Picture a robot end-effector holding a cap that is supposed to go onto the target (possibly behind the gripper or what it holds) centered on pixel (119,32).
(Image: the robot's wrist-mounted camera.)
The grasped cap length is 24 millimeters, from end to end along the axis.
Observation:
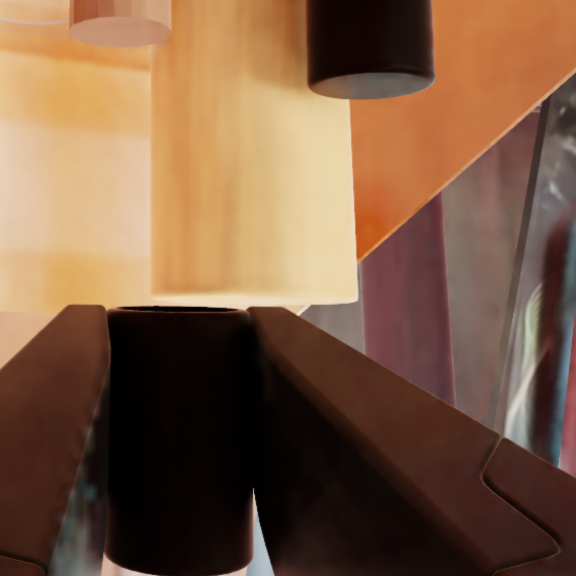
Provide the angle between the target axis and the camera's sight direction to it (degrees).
73
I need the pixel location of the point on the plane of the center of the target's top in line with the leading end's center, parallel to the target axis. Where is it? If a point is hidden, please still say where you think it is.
(175, 37)
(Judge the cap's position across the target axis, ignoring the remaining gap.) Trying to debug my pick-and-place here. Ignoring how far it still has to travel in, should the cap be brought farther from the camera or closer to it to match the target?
Closer
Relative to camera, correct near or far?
Near
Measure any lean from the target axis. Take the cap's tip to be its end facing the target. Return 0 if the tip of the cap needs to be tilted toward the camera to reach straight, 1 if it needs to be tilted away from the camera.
1
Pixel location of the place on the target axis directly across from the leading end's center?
(117, 307)
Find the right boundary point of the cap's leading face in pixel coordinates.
(250, 310)
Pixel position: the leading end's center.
(177, 308)
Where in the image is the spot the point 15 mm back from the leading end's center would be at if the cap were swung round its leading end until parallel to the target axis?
(178, 464)
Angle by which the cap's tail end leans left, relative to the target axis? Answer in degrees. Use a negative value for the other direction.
0
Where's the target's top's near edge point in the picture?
(118, 16)
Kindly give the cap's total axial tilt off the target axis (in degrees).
5
